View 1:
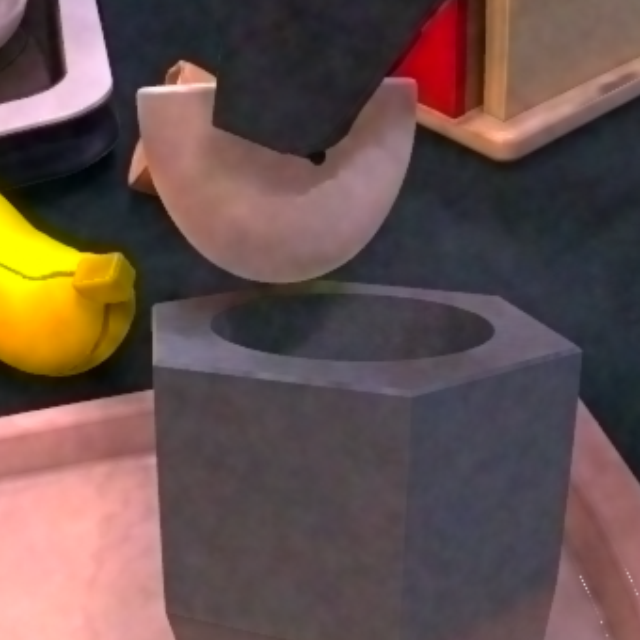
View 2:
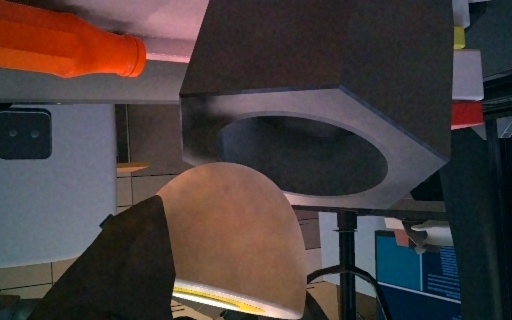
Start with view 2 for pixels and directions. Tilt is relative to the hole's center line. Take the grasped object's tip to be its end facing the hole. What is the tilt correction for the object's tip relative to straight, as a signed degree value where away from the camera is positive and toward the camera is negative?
+3°

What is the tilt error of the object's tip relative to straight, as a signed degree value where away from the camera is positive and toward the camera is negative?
-3°

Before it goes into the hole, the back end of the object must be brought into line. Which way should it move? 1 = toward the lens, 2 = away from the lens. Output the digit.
1

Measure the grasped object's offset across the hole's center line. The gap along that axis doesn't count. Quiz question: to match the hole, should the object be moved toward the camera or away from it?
Toward it

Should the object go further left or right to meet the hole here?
right

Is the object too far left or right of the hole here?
left

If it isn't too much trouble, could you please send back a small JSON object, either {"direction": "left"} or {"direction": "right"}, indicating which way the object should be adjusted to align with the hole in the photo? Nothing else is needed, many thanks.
{"direction": "right"}
